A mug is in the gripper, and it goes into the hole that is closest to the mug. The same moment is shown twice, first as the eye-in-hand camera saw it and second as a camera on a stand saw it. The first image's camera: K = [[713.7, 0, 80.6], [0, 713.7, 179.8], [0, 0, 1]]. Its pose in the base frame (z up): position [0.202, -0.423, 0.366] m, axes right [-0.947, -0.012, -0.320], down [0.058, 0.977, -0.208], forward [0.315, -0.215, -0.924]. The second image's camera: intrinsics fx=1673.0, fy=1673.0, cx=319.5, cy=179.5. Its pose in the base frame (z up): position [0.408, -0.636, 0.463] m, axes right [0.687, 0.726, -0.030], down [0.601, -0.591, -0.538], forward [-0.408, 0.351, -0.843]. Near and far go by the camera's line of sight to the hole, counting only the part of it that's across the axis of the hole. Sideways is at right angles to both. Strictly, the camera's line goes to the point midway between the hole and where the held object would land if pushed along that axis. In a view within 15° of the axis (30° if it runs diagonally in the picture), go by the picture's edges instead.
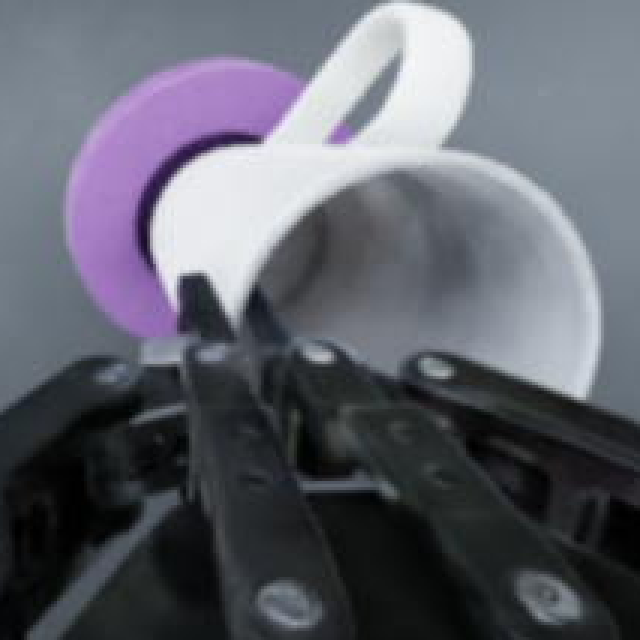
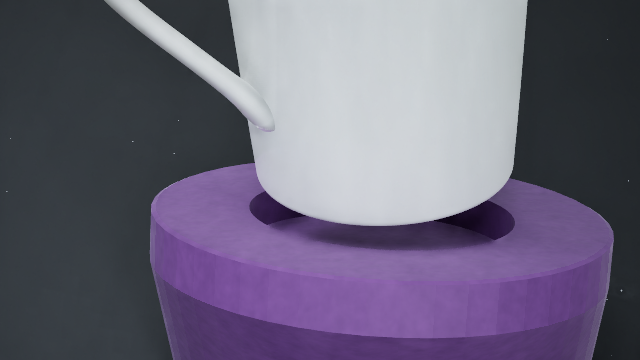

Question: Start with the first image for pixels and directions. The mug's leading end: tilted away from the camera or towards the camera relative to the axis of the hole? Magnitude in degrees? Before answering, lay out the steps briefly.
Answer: If it were straight, the mug would be seen about 33° from end-on
It's seen about 20° from end-on
Its rear end leans 33 - 20 = 13° towards the camera, so its leading end points away from the camera
Answer: Away, 13°
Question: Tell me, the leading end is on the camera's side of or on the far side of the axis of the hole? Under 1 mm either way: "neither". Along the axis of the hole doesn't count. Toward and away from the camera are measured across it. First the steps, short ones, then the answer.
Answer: The first image: leading end at (238, 233), hole at (221, 217)
The second image: leading end at (384, 165), hole at (381, 212)
Let g be the gap along the axis, d the offset away from the first image's camera, and s the offset to the right in the first image
s ≈ 0.2 mm
In the first image it looks 9.1 mm out along the axis: 0.52 g + 0.85 d = 9.1
In the second image it looks 12.5 mm out along the axis: 0.97 g + 0.26 d + 0.01 s = 12.5
Solving: g = 12.0 mm, d = 3.4 mm
Answer: Far side
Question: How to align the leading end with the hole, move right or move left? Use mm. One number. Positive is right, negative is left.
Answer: -0.2
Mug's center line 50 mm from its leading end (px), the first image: (284, 264)
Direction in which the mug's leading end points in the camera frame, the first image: [-0.08, -0.12, 0.99]
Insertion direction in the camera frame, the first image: [-0.18, -0.34, 0.92]
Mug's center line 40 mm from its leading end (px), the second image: (379, 27)
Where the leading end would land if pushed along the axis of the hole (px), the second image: (381, 208)
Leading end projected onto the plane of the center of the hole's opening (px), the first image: (226, 221)
